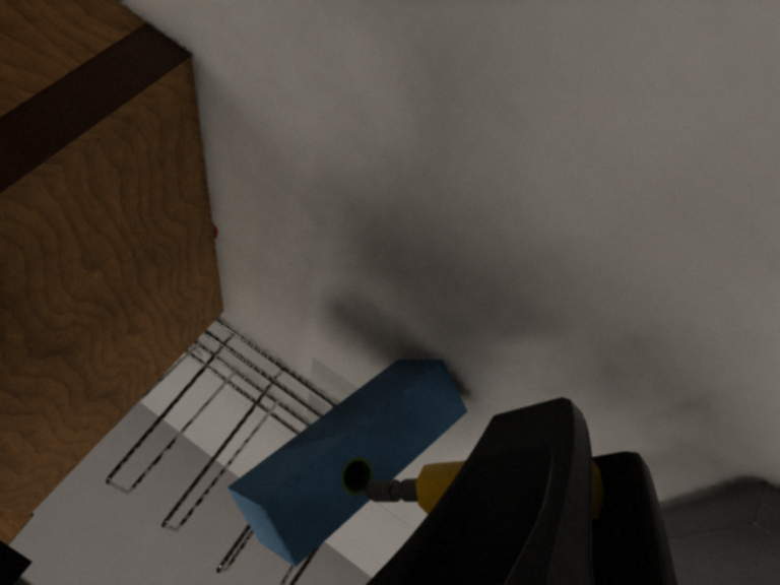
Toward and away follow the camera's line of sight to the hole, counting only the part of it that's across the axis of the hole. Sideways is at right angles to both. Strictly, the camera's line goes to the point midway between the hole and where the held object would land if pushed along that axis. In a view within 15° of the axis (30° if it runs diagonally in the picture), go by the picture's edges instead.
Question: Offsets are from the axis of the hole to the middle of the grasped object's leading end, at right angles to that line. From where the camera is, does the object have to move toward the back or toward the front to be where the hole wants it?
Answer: back
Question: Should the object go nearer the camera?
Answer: No
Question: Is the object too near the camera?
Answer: Yes
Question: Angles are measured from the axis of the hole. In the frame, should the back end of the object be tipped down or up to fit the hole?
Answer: down
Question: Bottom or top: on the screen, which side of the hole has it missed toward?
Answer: bottom
